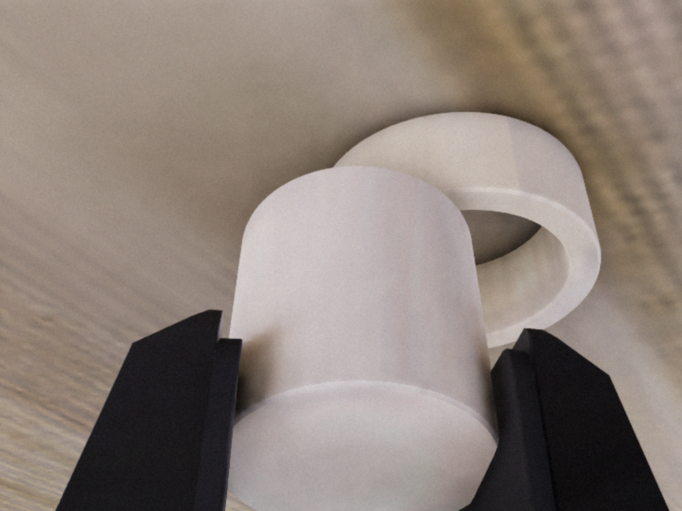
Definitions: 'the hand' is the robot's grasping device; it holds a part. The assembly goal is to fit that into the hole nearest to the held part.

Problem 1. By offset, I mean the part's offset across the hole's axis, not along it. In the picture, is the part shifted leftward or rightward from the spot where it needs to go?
It's shifted leftward.
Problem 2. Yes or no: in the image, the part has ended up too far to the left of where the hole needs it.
Yes
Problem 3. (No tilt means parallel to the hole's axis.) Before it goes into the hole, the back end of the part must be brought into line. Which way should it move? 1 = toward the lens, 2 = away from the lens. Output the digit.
2
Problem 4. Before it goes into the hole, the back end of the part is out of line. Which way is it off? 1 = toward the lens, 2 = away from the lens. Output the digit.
1
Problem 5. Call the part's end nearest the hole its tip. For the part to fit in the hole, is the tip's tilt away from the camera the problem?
Yes
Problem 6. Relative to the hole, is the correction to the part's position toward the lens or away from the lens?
Away from the lens
